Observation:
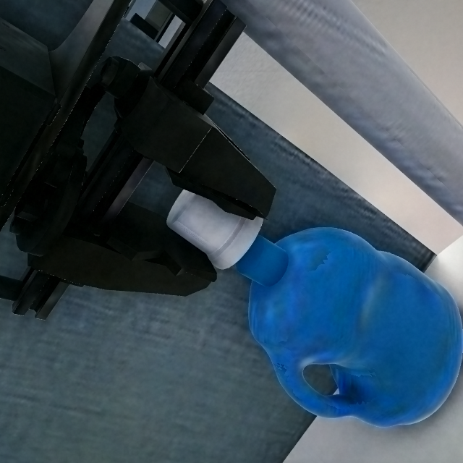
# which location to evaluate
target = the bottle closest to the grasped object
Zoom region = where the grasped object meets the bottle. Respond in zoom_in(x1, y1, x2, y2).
zoom_in(150, 120, 340, 310)
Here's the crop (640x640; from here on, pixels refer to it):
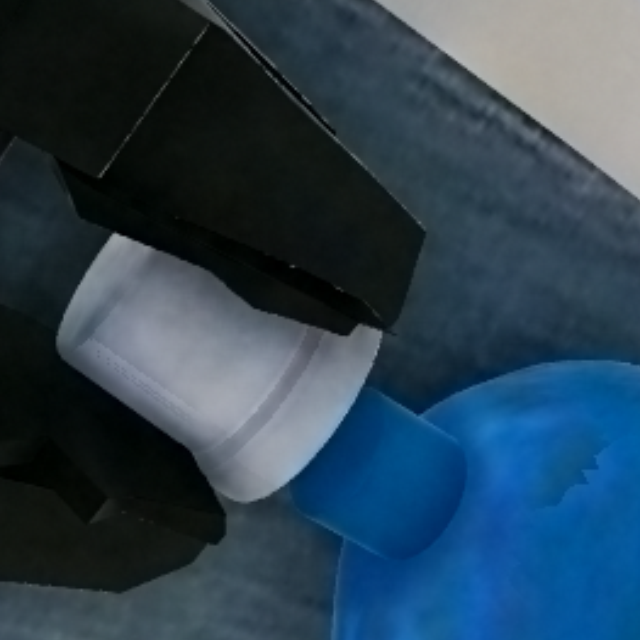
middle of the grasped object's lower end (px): [304, 394]
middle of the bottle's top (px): [334, 449]
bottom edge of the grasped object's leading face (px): [234, 501]
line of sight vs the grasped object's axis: 70°
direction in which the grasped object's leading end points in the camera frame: [0.79, 0.53, 0.32]
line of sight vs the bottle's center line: 58°
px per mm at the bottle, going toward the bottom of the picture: 9.4
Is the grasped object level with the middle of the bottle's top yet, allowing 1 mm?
no
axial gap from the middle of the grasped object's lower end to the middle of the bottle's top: 9.4 mm
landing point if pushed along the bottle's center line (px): [371, 434]
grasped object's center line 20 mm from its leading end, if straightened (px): [144, 299]
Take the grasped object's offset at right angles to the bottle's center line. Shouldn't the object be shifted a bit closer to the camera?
No
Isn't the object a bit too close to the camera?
Yes
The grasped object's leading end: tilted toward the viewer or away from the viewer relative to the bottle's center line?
toward
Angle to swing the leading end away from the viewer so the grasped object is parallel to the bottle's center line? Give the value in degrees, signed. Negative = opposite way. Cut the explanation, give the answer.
9
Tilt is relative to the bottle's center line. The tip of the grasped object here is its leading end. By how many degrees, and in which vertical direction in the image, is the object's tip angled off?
3° down
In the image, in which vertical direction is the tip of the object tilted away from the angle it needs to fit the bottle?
Down
